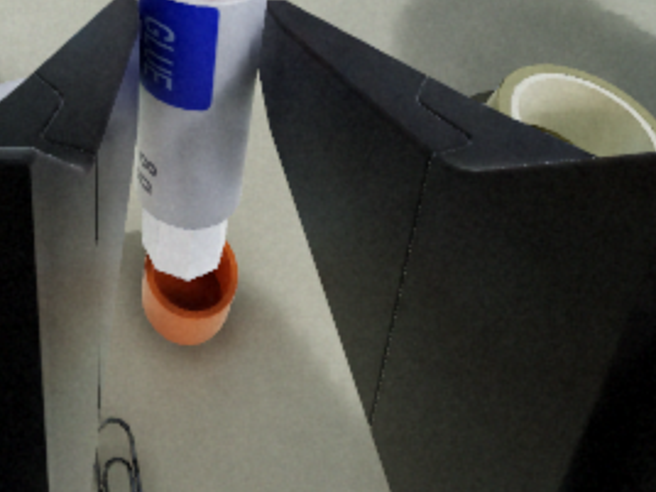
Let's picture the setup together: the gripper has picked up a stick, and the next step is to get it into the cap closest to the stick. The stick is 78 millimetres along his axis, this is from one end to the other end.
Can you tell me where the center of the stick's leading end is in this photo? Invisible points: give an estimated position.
(183, 241)

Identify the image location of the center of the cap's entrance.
(191, 267)

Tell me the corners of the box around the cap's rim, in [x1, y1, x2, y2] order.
[151, 227, 231, 311]

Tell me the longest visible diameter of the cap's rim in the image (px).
87 px

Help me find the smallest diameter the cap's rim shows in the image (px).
78 px

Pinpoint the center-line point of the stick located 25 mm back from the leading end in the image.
(189, 152)

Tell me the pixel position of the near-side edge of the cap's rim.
(182, 310)

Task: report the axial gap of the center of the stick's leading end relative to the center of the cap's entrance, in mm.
20.5 mm

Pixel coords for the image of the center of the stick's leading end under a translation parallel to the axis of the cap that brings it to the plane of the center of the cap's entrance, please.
(175, 279)

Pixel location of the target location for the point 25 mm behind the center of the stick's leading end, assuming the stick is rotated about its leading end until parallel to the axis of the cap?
(195, 182)

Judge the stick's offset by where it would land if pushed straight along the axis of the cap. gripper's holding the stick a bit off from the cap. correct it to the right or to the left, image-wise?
to the right

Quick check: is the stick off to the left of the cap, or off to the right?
It's off to the left.

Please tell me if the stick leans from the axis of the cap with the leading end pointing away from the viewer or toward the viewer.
Toward

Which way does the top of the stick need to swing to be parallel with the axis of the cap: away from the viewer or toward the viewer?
Toward

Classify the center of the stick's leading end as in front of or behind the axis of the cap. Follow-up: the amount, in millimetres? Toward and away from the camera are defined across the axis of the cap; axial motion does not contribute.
In front, 3.7 mm

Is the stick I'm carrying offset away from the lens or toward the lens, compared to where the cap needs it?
It's offset toward the lens.

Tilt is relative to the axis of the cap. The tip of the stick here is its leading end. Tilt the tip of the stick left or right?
Left

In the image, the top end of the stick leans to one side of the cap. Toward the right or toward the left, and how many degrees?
Toward the left, 5°
